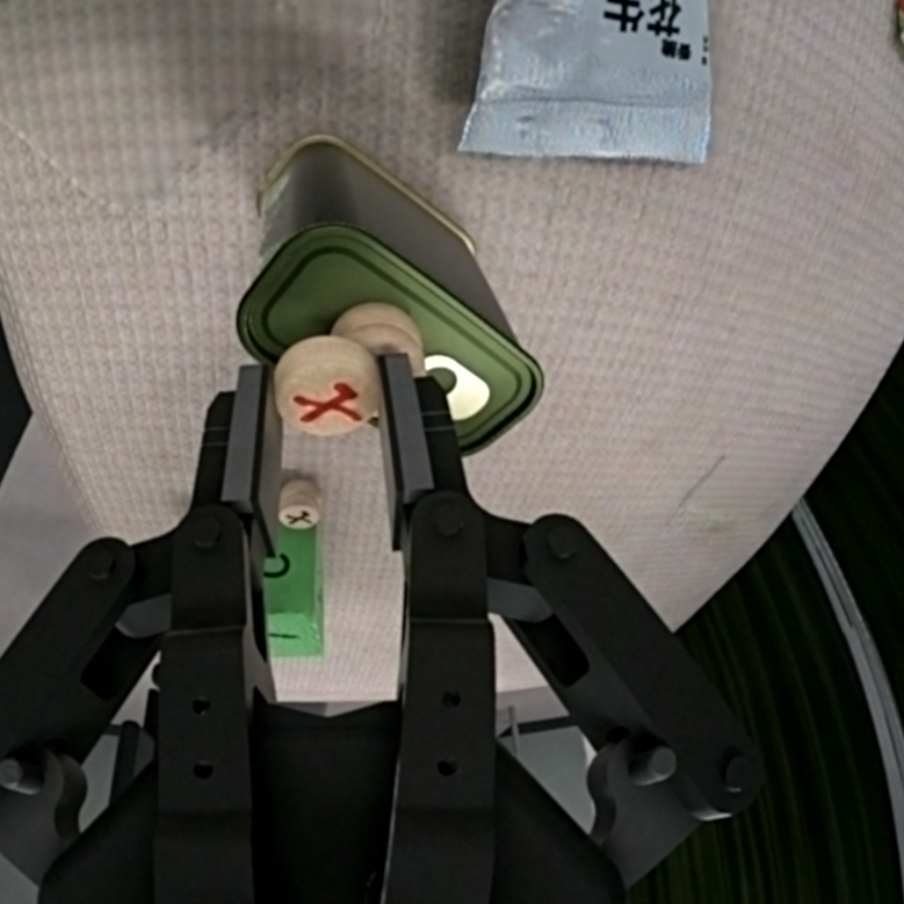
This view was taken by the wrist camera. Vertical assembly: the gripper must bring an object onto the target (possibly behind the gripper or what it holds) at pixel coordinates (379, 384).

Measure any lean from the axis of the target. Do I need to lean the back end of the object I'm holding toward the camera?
Yes.
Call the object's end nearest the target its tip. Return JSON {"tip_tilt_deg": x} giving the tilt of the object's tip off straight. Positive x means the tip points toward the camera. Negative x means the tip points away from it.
{"tip_tilt_deg": 5}
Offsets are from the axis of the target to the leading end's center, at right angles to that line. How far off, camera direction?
7.0 mm too close to the camera.
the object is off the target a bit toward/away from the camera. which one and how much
toward, 7.0 mm
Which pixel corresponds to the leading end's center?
(326, 371)
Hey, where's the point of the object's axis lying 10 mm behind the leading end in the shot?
(327, 403)
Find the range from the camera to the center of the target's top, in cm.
13.7 cm
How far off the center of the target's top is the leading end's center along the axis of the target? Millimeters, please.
1.8 mm
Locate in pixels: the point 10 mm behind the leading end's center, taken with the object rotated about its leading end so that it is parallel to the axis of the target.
(328, 400)
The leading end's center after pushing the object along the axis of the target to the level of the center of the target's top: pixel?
(326, 367)
